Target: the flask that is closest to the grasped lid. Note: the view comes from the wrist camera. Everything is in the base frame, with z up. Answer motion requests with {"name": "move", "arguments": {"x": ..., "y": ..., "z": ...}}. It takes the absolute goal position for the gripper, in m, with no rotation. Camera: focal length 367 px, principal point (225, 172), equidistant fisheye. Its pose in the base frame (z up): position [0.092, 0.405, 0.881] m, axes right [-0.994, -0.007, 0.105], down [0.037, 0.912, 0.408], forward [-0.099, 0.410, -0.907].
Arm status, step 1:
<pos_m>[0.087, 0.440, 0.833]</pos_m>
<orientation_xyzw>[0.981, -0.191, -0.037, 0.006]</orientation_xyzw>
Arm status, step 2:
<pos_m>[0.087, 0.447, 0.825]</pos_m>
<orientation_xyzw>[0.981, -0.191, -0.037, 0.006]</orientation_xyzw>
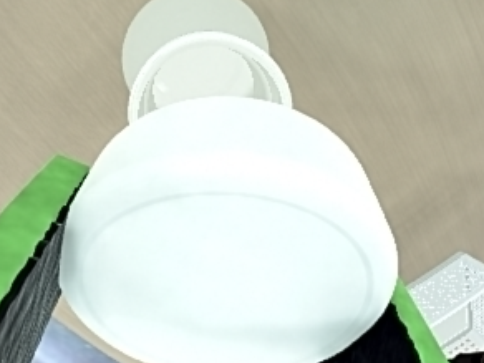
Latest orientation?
[0.981, -0.191, -0.037, 0.006]
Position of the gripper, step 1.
[0.087, 0.440, 0.833]
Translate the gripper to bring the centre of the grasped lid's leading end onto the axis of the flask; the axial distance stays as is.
{"name": "move", "arguments": {"x": 0.087, "y": 0.437, "z": 0.825}}
